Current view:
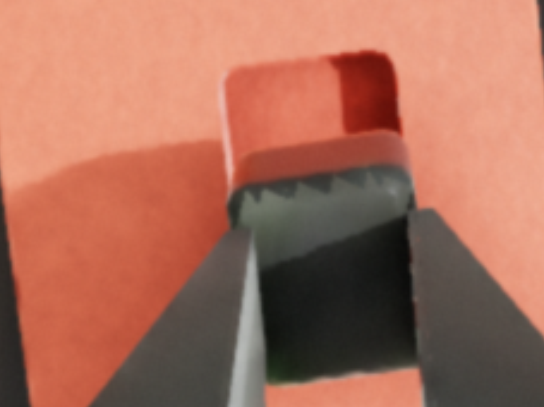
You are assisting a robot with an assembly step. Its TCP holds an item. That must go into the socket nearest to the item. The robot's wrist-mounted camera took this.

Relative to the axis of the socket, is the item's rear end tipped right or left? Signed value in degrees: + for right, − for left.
0.6
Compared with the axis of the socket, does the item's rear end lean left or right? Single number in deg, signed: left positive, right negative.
-0.6
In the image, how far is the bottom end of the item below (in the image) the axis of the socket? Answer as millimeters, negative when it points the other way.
3.6
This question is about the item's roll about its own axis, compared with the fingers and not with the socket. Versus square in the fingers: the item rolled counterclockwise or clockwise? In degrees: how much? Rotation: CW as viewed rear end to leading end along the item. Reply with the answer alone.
4.2° counterclockwise
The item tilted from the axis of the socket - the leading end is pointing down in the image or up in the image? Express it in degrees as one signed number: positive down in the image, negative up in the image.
-11.9
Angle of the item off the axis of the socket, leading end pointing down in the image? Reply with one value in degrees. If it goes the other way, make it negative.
-11.9
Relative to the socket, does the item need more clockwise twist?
Yes.
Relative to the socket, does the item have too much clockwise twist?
No.
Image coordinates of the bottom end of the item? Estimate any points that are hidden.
(333, 230)
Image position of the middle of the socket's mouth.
(315, 159)
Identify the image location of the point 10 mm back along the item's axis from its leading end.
(332, 280)
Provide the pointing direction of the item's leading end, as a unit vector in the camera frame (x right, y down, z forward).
[0.04, -0.31, 0.95]
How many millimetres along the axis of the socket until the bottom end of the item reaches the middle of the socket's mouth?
Can't tell exactly when looking along the axis: roughly 5 to 19 mm. A look from the side would settle it.
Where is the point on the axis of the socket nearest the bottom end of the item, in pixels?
(310, 178)
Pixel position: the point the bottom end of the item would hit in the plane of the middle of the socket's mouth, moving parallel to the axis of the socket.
(335, 205)
